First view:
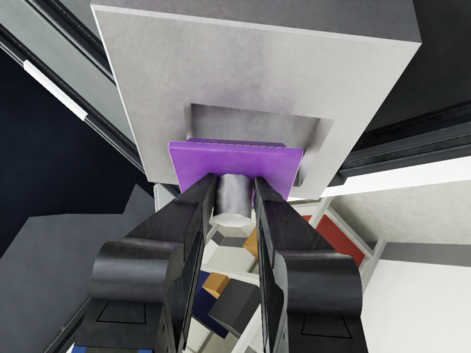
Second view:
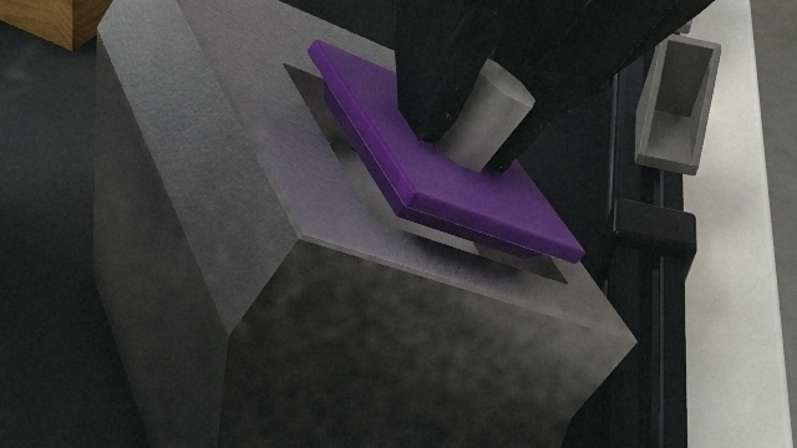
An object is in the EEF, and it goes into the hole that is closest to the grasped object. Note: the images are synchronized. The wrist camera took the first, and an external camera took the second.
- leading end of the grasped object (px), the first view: x=235, y=163
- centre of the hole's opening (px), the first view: x=251, y=151
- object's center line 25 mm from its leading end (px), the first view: x=232, y=214
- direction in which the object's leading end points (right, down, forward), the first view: [0.06, -0.89, 0.46]
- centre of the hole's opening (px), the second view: x=424, y=173
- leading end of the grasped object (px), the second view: x=423, y=180
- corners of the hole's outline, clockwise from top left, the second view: x=281, y=61, x=464, y=135, x=569, y=285, x=373, y=220
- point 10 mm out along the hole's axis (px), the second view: x=450, y=138
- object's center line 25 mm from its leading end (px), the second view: x=495, y=90
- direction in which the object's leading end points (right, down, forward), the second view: [-0.58, 0.73, 0.36]
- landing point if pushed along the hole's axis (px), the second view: x=418, y=187
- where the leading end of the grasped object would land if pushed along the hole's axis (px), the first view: x=236, y=159

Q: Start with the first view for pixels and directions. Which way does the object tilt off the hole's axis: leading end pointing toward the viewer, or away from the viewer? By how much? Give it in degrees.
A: toward, 1°

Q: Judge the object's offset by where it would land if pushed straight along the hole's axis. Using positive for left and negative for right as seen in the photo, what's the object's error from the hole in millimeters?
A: +6.4 mm

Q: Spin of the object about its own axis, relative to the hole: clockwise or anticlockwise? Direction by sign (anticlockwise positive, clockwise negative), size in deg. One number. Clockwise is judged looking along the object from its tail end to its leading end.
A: 3

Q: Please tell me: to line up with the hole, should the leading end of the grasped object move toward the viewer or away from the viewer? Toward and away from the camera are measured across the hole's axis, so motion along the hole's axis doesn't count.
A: toward

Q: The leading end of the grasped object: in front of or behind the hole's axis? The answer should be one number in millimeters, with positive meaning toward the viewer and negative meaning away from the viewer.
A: -7.7

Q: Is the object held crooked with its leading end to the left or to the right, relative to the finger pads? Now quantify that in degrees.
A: 0°

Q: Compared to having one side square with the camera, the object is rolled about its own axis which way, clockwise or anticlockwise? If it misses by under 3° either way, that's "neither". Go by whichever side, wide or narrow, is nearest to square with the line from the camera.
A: neither

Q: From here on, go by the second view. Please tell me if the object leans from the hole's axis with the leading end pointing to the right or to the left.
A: left

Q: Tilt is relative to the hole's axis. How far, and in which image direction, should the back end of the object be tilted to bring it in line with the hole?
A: 2° to the left
